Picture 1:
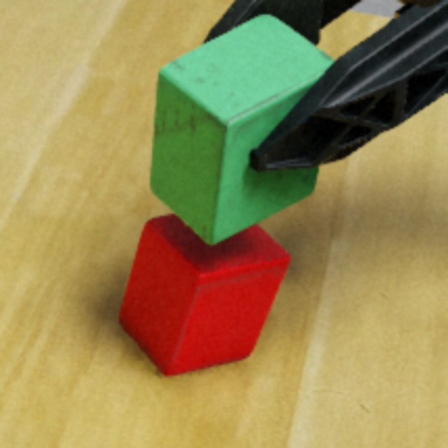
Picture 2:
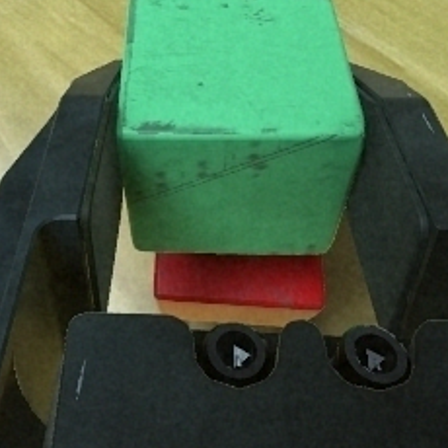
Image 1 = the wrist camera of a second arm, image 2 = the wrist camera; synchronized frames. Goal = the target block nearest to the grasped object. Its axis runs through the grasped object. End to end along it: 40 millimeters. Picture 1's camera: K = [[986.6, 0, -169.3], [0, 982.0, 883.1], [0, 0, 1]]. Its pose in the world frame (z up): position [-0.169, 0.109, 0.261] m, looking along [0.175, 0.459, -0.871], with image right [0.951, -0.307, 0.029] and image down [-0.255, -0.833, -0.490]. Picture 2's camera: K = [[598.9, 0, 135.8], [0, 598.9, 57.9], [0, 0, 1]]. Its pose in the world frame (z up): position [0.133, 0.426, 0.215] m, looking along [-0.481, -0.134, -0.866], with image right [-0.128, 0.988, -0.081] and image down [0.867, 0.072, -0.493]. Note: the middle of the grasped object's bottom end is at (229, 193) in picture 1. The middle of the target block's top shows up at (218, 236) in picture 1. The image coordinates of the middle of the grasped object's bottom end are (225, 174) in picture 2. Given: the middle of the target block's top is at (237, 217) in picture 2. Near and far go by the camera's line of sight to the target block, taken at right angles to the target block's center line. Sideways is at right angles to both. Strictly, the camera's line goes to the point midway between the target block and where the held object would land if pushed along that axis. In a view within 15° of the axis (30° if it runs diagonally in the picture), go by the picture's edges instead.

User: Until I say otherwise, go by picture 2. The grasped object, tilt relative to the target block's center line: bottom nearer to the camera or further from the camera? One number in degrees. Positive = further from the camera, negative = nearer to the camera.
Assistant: -15
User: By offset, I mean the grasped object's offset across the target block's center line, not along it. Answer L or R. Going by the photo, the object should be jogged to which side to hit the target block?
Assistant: R
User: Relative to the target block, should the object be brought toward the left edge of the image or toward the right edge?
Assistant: It should be brought toward the right edge.
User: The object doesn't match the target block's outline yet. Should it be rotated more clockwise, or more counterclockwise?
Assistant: It should be rotated more clockwise.
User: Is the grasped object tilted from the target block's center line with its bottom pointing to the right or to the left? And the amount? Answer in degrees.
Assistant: 4° right
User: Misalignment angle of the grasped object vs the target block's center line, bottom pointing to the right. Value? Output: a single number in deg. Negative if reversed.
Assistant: 4
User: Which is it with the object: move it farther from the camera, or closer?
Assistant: Move it closer to the camera, 4.5 mm.
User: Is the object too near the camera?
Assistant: No
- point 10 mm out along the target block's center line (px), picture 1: (228, 206)
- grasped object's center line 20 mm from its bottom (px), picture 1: (237, 132)
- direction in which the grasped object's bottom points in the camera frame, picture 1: [0.22, 0.38, 0.90]
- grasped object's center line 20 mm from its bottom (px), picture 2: (228, 118)
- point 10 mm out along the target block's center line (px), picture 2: (240, 206)
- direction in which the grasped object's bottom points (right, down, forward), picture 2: [0.07, 0.71, 0.70]
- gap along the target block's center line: 17.0 mm
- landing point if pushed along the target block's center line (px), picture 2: (222, 195)
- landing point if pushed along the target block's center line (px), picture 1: (211, 243)
